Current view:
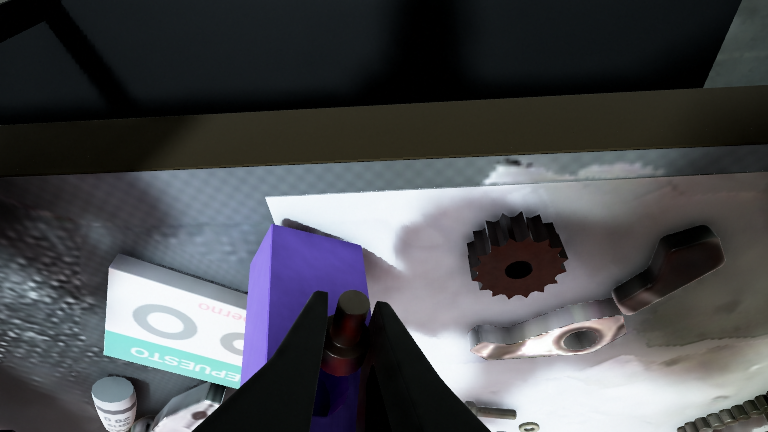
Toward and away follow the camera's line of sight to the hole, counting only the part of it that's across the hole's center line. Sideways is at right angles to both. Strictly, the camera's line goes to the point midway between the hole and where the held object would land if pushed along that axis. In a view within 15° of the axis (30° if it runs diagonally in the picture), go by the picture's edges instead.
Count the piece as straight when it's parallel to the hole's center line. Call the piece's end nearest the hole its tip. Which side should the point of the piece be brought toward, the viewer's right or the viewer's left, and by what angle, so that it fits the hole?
The viewer's left, 15°

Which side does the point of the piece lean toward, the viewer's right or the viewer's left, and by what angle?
The viewer's right, 15°

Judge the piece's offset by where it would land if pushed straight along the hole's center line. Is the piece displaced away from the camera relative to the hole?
Yes

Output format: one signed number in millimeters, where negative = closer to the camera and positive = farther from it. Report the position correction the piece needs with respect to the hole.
-1.5
